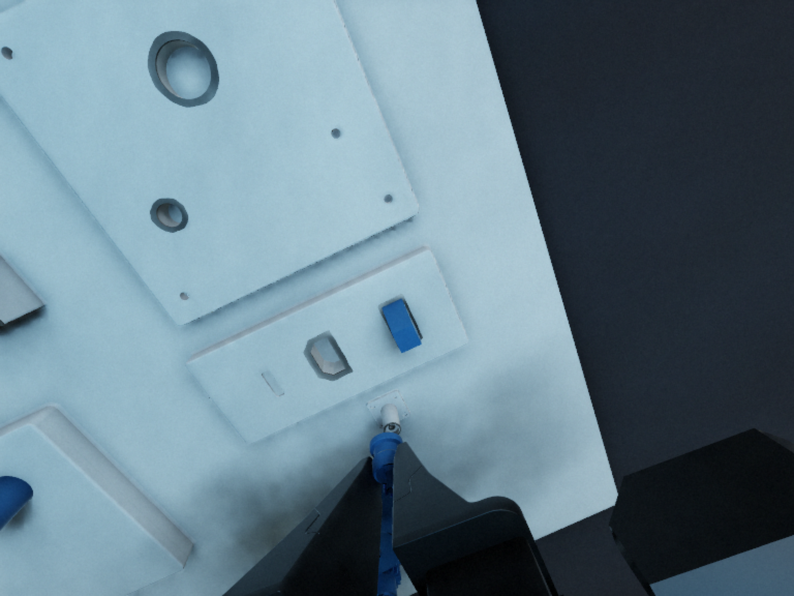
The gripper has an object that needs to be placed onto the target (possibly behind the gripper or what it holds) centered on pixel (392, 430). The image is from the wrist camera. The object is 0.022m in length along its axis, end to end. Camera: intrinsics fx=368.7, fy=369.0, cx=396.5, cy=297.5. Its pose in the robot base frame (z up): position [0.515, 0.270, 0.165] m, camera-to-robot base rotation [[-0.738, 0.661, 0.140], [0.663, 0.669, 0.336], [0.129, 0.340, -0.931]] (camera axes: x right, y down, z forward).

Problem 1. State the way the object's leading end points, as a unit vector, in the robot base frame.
[-0.09, -0.10, -0.99]

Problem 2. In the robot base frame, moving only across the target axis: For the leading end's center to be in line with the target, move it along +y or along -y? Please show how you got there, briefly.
Move right ≈ 3.7 mm, along [-0.82, 0.57, 0.00]
Move farther from the camera ≈ 3.8 mm, along [0.57, 0.82, 0.00]
y: 3.7 × 0.57 + 3.8 × 0.82 = 5.2 mm
So: +y

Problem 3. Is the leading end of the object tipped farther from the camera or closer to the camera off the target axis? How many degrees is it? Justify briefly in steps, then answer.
Leading end at (386, 443)
20 mm back along its center line: (391, 485)
If it were straight, that would be at (391, 480)
The difference has a component of 5.2 px farther from the camera
At about 1.96 px/mm, that's 5.2 / 1.96 = 2.7 mm
Its tail end leans asin(2.7 / 20) = 8° that way, so its leading end points closer to the camera
So: closer, 8°

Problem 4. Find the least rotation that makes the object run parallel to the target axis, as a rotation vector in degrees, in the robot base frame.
[6, -5, 0]

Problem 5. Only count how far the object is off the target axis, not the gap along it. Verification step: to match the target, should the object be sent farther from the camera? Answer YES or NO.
YES

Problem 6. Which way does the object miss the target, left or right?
left

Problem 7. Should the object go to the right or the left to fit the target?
It should go to the right.
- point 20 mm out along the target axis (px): (397, 462)
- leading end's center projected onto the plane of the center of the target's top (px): (383, 425)
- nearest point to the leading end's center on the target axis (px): (395, 448)
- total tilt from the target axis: 8°
